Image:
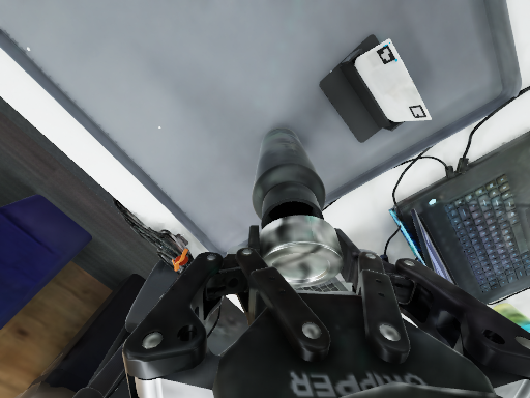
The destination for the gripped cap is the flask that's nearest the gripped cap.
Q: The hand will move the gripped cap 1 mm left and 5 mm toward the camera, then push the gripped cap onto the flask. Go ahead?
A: Not yet. Swing the gripped cap's back end 16° toward the camera, pivoting on its leading end. Then make that move, and slide it straight on.
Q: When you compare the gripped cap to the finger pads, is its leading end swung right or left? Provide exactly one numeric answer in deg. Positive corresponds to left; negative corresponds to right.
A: -1
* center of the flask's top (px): (292, 226)
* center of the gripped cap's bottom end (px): (296, 240)
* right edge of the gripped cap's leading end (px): (336, 236)
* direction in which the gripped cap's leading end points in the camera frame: [0.00, -0.68, 0.73]
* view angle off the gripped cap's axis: 55°
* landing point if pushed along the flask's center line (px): (294, 230)
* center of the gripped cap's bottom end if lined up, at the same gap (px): (294, 236)
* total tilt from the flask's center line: 16°
